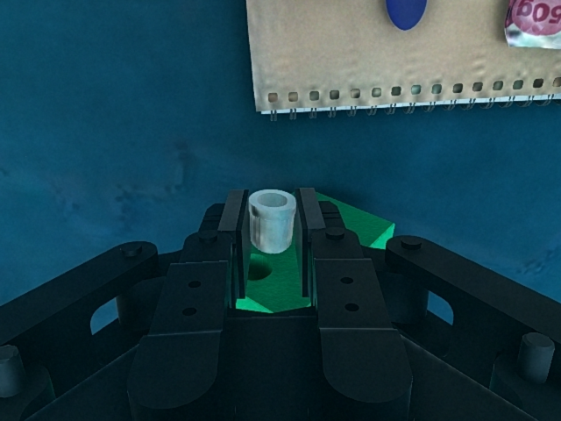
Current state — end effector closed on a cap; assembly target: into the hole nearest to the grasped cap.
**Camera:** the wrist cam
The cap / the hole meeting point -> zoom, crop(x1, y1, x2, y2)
crop(180, 170, 360, 350)
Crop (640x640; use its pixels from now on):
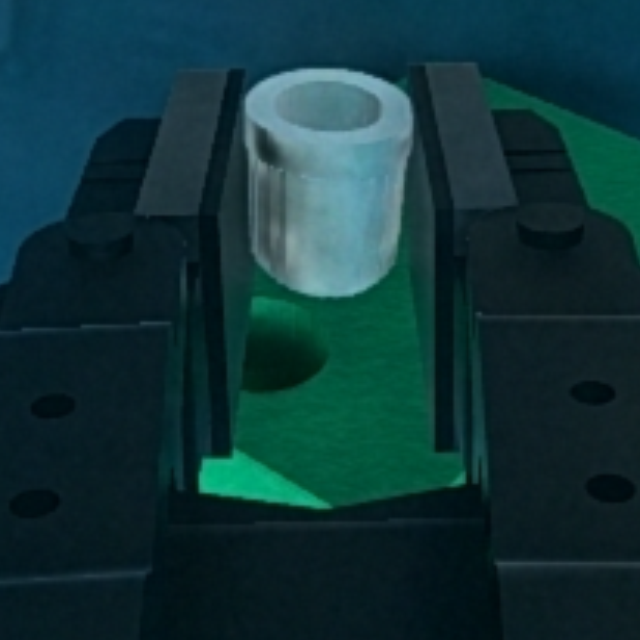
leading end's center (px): (324, 265)
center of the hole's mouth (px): (256, 343)
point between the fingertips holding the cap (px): (329, 186)
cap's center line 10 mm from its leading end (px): (328, 177)
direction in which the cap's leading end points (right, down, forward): [-0.05, 0.88, 0.48]
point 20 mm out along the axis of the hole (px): (258, 191)
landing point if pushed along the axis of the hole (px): (319, 398)
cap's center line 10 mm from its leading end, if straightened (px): (327, 181)
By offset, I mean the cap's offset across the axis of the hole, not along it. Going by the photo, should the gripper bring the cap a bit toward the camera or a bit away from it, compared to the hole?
A bit away from the camera, 8.8 mm.
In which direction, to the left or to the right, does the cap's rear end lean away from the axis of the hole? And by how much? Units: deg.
1 degree right
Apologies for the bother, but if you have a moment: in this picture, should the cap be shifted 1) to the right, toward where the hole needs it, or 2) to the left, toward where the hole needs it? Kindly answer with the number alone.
2
